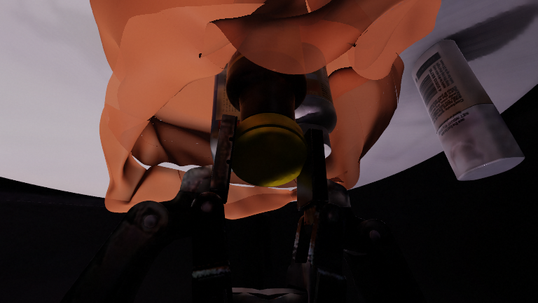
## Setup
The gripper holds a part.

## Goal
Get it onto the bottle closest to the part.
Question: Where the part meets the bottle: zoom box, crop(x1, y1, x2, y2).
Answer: crop(190, 80, 320, 210)
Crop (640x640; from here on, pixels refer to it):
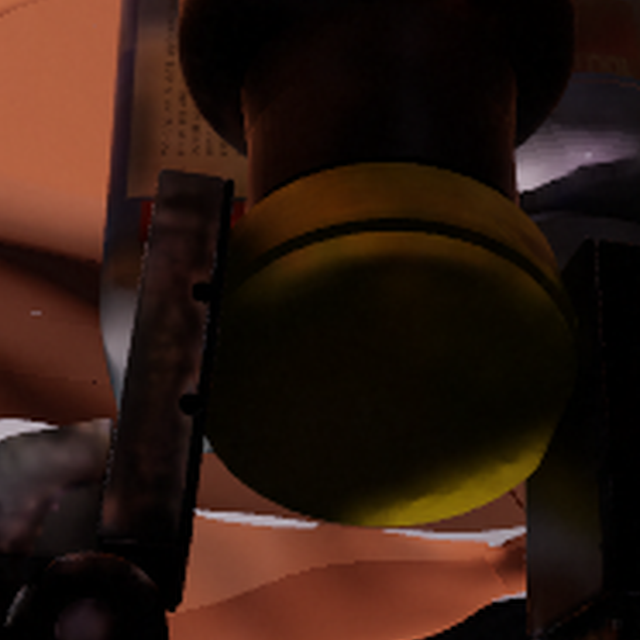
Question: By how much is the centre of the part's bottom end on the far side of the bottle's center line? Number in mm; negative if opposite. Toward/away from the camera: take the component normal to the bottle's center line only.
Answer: 0
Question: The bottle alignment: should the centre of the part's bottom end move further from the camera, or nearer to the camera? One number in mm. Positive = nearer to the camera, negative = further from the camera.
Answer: 0
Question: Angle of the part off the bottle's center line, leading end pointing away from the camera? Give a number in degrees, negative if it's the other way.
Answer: 21
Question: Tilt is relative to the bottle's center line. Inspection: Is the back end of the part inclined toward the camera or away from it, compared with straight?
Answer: The back end is inclined 21° toward the camera.
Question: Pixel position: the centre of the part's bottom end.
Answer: (382, 317)
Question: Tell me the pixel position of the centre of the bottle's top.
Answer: (383, 239)
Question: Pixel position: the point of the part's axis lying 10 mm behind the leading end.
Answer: (386, 380)
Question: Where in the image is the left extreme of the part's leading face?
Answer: (201, 325)
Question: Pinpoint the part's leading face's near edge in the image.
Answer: (375, 162)
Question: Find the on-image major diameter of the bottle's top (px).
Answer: 276
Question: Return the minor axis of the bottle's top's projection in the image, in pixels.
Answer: 152
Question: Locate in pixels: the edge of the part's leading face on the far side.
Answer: (387, 441)
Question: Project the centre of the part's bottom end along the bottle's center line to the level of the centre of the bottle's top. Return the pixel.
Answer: (380, 241)
